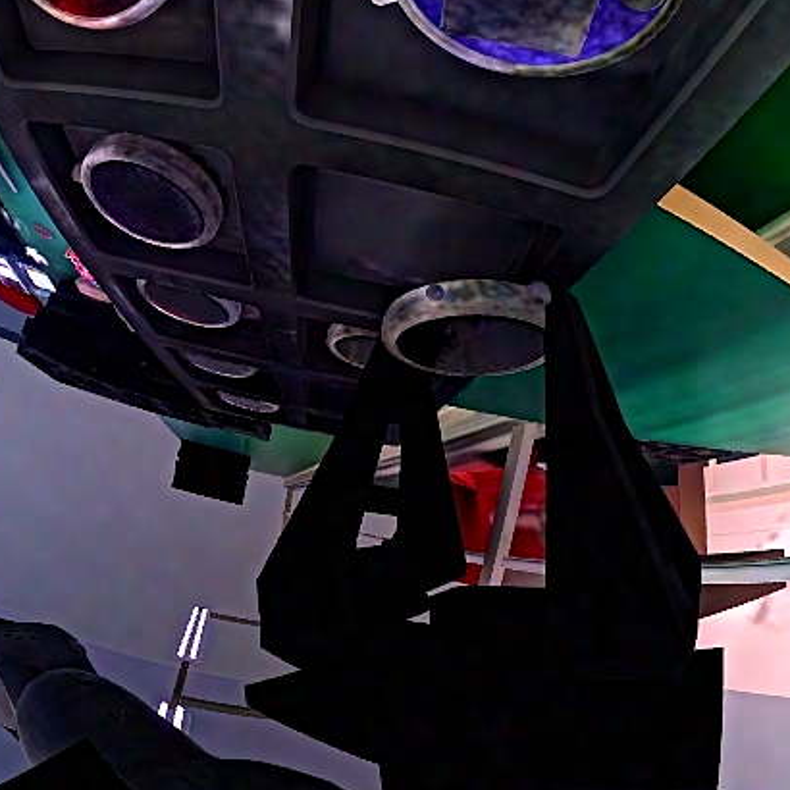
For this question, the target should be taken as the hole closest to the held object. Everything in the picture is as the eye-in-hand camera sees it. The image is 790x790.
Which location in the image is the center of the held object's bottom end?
(474, 318)

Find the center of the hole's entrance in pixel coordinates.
(406, 271)

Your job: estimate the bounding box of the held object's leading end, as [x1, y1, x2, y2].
[385, 273, 563, 351]

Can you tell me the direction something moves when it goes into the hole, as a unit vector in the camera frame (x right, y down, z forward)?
[0.08, -0.88, 0.46]

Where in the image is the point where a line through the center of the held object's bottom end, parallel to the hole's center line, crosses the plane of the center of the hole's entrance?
(477, 281)

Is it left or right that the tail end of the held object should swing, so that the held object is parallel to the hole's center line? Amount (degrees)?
5° left

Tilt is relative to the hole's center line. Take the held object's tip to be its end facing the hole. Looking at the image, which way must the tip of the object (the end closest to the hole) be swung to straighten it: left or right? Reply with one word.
right

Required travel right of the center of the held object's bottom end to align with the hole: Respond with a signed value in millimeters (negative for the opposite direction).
-18.8

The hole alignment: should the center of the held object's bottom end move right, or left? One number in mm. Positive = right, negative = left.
-18.8
